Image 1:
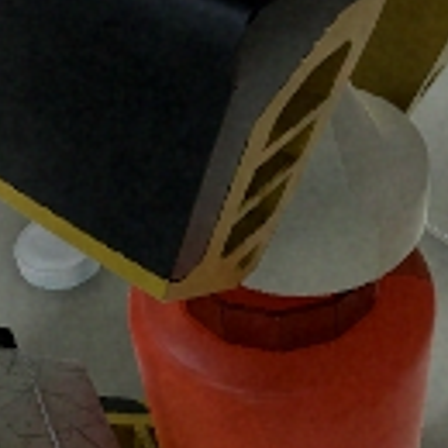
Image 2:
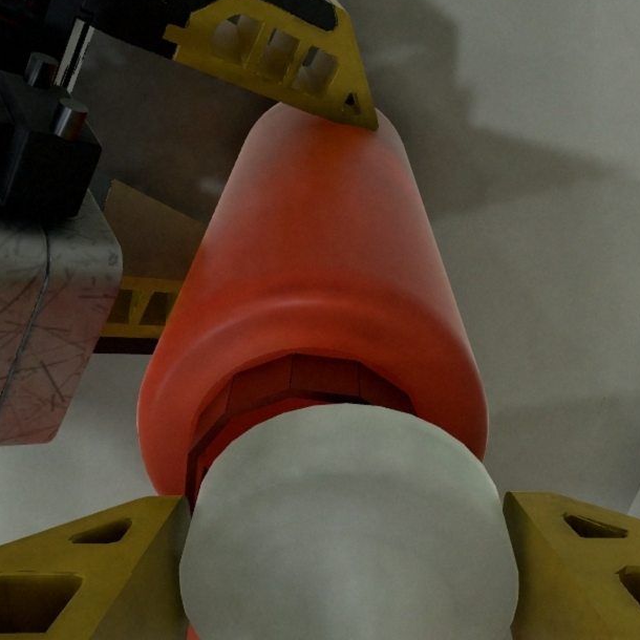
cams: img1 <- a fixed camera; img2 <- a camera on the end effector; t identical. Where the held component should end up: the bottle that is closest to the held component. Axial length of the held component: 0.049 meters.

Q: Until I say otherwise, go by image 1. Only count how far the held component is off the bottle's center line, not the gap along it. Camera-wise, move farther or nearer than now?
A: Nearer

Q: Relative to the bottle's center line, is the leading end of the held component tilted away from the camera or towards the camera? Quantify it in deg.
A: 2° away

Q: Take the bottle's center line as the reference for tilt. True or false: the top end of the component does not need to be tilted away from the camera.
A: False

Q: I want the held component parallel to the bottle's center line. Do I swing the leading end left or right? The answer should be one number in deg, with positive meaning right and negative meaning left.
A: -1

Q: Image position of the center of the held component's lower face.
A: (303, 209)

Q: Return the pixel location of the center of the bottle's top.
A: (278, 237)

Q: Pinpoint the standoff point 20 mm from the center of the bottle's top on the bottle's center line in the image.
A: (273, 140)

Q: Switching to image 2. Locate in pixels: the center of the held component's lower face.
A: (347, 524)

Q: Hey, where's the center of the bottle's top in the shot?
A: (309, 497)

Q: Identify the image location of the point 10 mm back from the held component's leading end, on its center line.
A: (347, 586)

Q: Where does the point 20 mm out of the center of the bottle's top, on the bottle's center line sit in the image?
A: (304, 625)

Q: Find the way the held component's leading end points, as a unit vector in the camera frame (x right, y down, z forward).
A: [0.05, -0.39, 0.92]

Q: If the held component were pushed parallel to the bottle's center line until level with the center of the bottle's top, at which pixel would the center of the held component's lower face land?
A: (347, 505)

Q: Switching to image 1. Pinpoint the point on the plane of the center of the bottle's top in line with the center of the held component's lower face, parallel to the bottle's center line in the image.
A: (304, 224)

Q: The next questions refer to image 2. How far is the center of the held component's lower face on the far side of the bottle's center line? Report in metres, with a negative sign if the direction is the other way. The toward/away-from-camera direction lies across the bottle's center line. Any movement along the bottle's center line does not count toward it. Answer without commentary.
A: 0.001
